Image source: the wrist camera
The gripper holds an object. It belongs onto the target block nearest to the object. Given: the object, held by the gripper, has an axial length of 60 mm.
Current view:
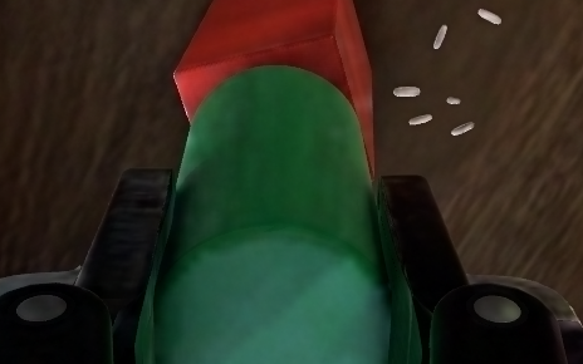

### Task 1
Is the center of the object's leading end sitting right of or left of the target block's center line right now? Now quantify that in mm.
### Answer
0.5 mm right

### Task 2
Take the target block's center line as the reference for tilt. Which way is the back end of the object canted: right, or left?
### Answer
It's canted right.
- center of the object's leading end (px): (276, 143)
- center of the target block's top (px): (276, 129)
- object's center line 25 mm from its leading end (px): (275, 209)
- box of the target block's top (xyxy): [170, 33, 376, 219]
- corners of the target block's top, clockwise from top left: (170, 72), (334, 33), (376, 182), (221, 219)
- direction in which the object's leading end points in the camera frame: [-0.12, -0.36, 0.93]
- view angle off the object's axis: 23°

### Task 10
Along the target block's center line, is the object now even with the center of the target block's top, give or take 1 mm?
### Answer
no
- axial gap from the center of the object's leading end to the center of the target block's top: 5.8 mm
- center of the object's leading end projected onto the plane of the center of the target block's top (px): (278, 130)
